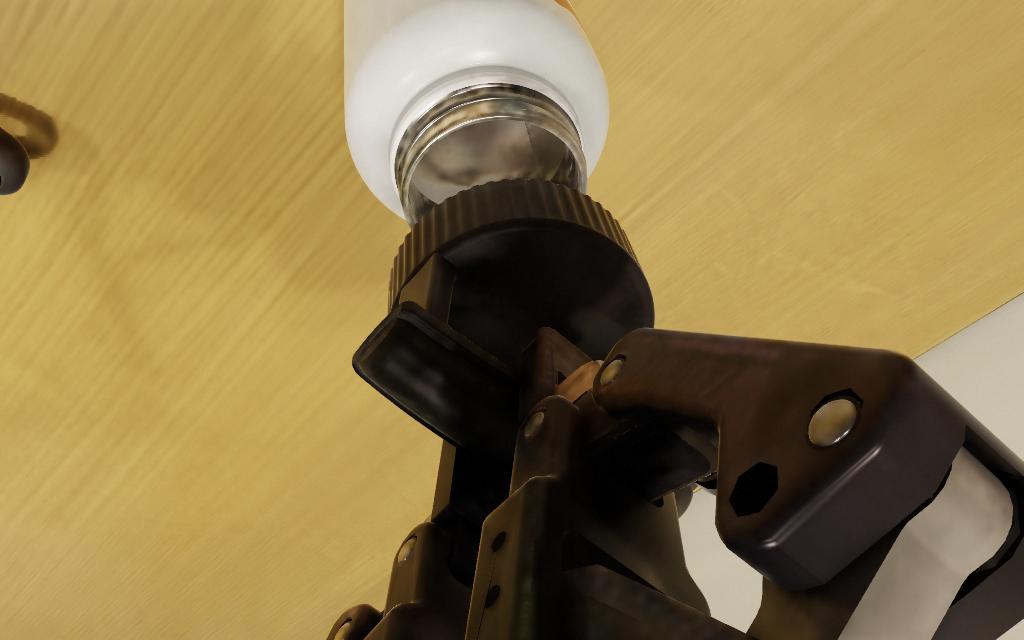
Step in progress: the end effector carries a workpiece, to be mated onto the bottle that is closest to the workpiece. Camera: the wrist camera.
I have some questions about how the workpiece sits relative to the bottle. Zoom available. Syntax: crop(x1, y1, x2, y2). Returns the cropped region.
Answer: crop(330, 0, 770, 440)
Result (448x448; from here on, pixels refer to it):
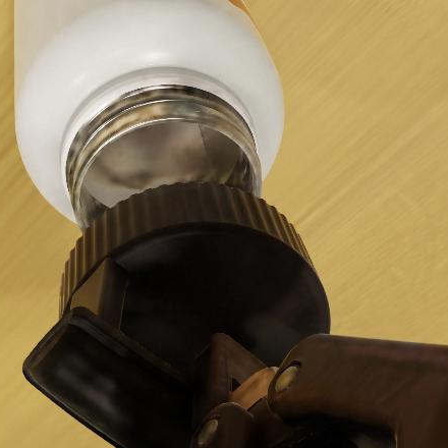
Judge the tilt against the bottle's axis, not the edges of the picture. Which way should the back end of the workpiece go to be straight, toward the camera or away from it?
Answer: Away from the camera, by 11°.
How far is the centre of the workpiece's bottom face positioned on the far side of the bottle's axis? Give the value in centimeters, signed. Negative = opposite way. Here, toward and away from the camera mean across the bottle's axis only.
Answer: -0.01
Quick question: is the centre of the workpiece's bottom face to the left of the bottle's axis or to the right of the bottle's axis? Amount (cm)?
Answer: 0.02 cm left
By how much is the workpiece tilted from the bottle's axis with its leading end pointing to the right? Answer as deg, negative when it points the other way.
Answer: 0
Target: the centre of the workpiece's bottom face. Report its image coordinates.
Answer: [186, 294]
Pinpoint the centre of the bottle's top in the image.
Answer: [168, 201]
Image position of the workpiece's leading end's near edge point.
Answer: [164, 182]
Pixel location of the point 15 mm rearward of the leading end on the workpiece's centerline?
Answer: [193, 327]
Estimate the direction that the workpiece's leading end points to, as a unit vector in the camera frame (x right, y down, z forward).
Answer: [-0.11, -0.59, 0.80]
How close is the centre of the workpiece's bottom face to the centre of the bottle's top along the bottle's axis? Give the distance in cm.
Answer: 4.10 cm
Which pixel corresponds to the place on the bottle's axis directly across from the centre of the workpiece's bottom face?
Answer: [187, 294]
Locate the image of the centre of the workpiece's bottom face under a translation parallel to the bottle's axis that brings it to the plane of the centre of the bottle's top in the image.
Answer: [167, 200]
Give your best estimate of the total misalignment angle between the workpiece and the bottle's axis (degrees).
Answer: 11
